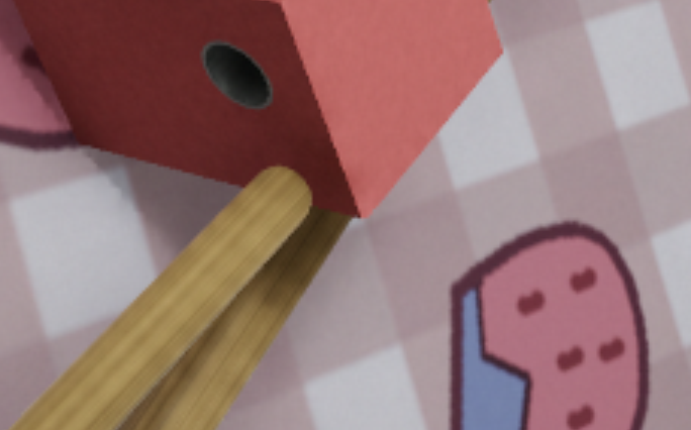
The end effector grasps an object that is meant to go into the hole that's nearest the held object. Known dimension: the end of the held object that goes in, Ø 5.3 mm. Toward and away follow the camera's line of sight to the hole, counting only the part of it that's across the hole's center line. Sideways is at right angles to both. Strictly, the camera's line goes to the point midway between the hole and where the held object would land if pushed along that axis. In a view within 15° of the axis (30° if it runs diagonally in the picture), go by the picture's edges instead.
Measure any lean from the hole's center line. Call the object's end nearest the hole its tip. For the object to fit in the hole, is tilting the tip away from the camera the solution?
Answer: No
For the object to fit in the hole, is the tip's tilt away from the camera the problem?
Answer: Yes
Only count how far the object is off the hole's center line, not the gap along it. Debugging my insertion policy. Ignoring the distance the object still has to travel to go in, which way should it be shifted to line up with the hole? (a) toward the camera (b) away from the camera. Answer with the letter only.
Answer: a
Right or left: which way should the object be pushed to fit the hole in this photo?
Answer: It should be pushed to the left.
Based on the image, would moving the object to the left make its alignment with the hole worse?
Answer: No
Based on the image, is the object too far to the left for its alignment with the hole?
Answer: No
